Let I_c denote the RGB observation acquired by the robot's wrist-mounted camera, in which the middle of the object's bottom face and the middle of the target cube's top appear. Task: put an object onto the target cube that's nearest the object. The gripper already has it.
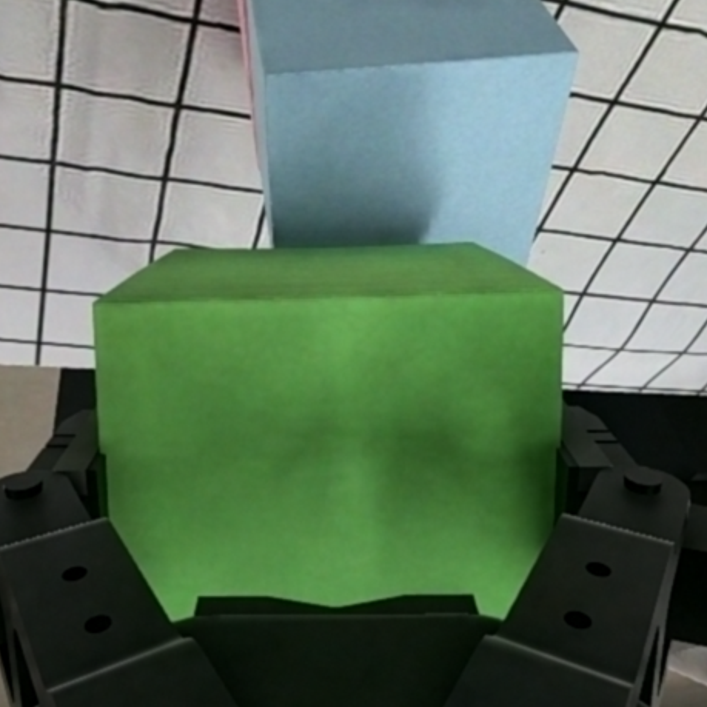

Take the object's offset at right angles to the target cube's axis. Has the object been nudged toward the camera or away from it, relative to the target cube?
Away from it
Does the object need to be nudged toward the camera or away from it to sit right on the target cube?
Toward it
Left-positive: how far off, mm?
32.1 mm
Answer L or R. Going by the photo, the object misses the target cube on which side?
L
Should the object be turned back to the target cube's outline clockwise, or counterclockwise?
counterclockwise
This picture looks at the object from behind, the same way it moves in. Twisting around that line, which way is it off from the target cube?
Clockwise.
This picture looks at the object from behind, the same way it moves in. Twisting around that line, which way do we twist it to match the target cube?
Counterclockwise.
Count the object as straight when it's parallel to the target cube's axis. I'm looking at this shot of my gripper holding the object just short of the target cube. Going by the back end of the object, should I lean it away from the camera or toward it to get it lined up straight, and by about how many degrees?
Away from the camera, 37.1°
